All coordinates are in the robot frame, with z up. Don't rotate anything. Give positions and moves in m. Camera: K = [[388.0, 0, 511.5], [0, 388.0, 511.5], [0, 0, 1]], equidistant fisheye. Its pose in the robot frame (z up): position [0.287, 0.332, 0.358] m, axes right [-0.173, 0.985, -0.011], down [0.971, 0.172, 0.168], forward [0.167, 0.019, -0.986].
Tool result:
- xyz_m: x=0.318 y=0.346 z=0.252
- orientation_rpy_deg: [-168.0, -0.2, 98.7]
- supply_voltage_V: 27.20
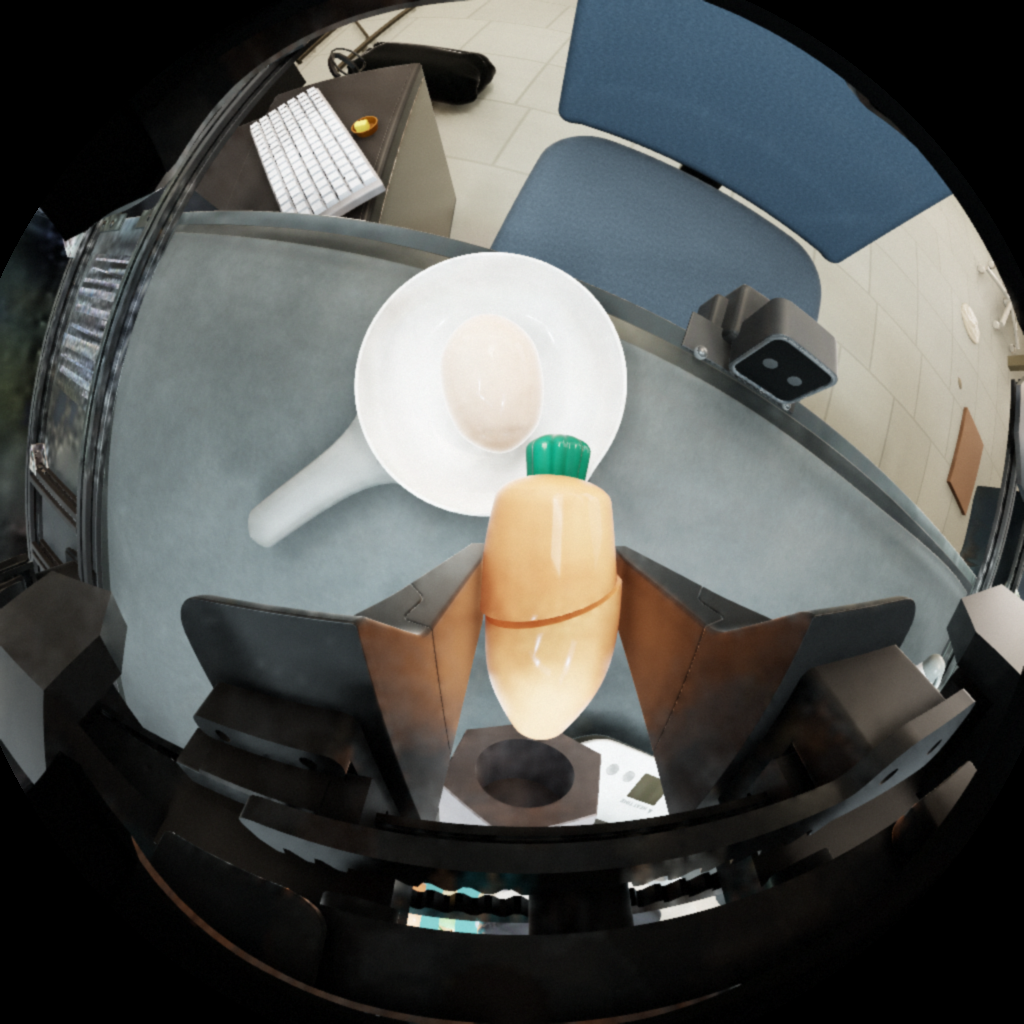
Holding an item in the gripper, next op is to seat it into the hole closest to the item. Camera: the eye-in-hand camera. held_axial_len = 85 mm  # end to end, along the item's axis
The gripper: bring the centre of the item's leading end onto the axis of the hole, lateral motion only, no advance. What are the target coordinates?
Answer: x=0.318 y=0.346 z=0.235

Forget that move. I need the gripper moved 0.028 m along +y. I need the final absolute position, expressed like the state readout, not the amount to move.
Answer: x=0.318 y=0.374 z=0.252
